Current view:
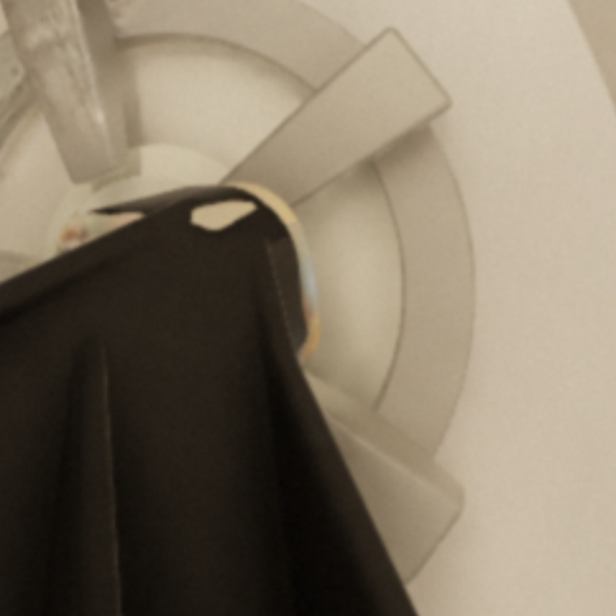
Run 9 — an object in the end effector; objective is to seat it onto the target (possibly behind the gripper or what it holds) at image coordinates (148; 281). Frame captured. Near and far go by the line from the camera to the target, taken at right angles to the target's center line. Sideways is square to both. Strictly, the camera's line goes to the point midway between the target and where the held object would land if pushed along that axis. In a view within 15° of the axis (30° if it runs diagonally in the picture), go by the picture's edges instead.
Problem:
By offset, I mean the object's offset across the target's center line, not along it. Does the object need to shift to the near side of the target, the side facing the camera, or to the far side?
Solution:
far
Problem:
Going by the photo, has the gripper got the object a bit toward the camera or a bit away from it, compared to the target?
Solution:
A bit toward the camera, 29.2 mm.
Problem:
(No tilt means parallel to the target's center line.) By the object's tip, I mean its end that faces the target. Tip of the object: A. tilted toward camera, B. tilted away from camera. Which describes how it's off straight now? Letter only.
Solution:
A
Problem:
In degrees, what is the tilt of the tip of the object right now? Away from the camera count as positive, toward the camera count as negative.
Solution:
-28°
